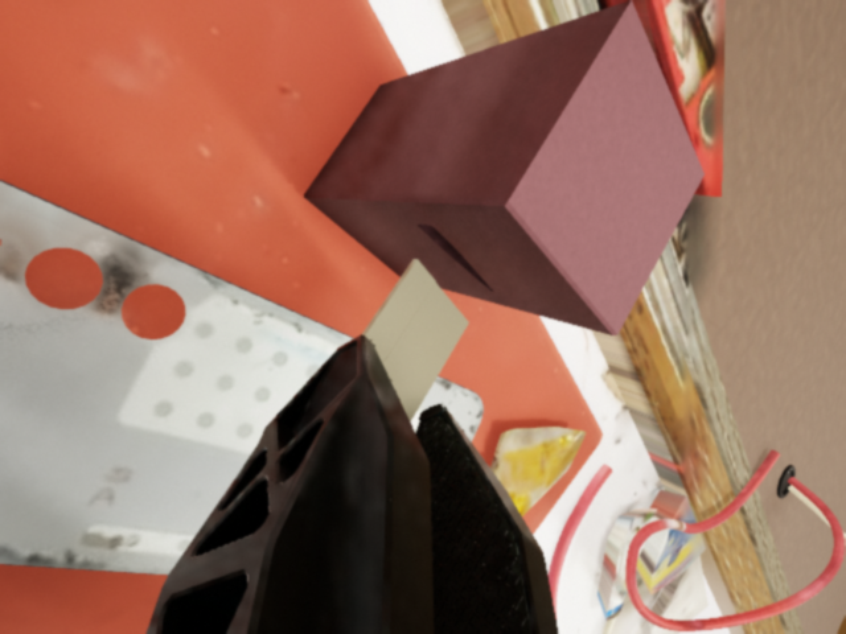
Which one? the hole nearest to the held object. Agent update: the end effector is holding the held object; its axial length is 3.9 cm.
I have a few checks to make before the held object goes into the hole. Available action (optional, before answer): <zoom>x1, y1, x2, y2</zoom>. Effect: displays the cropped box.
<zoom>360, 170, 640, 450</zoom>
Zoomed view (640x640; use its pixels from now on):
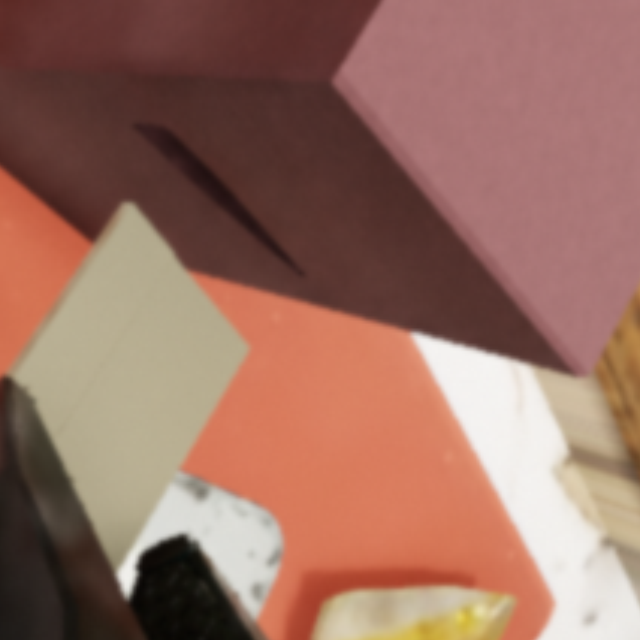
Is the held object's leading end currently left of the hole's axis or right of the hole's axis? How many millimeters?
right, 0.5 mm
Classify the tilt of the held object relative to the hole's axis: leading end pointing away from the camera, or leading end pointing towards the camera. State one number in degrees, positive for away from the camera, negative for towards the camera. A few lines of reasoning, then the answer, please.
If it were straight, the held object would be seen about 77° from end-on
It's seen about 65° from end-on
Its rear end leans 77 - 65 = 12° towards the camera, so its leading end points away from the camera
Final answer: 12
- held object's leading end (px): x=192, y=278
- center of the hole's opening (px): x=230, y=205
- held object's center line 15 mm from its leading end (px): x=102, y=420
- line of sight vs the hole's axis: 73 degrees
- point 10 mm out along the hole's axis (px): x=172, y=300
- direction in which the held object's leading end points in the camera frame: [0.50, -0.79, 0.36]
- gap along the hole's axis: 7.8 mm
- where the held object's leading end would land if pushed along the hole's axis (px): x=238, y=203
